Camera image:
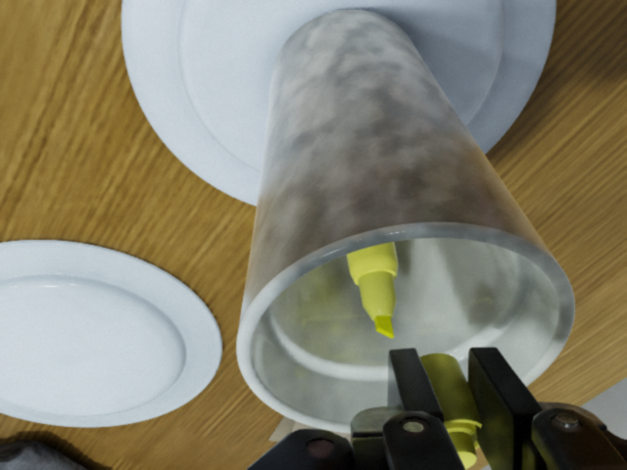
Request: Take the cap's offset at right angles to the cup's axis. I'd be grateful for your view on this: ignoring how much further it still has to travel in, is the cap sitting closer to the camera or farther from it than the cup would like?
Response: farther
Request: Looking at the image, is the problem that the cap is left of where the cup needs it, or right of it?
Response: It's right of it.
